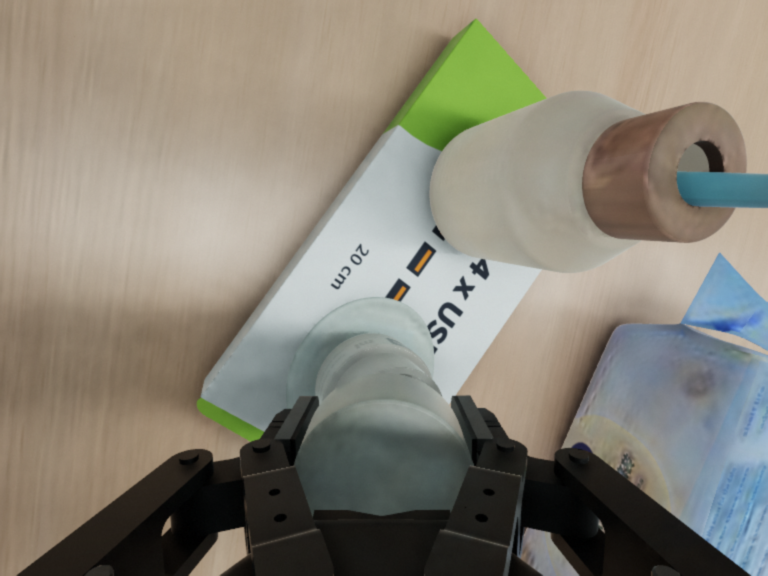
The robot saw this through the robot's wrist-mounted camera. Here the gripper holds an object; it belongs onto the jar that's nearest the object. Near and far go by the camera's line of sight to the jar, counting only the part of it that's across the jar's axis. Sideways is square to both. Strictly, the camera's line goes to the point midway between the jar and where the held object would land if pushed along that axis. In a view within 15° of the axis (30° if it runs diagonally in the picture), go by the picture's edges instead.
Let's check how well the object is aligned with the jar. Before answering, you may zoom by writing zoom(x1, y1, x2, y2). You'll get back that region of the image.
zoom(220, 256, 540, 576)
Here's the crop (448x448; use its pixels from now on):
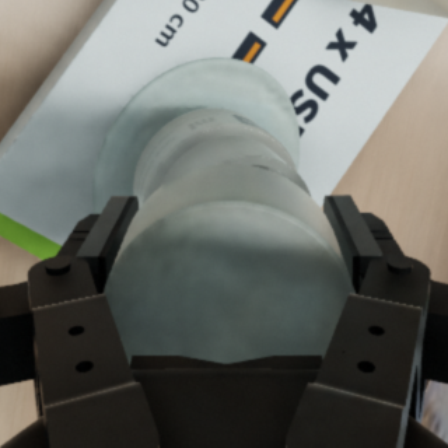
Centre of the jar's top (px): [244, 229]
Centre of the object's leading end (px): [230, 269]
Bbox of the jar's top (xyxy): [169, 154, 314, 301]
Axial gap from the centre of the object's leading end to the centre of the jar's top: 23 mm
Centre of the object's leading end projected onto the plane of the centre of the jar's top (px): [204, 228]
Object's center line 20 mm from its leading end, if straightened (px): [259, 317]
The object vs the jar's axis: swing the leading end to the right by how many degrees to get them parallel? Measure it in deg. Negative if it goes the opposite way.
-15
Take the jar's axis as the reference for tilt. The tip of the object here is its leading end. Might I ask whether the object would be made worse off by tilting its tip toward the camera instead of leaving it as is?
No
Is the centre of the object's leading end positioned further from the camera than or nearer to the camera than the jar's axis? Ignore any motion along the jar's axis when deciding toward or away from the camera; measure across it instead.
Nearer
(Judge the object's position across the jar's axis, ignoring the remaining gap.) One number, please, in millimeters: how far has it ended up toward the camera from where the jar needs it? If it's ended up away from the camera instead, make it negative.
+8 mm
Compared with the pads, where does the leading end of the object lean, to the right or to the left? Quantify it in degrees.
0 degrees
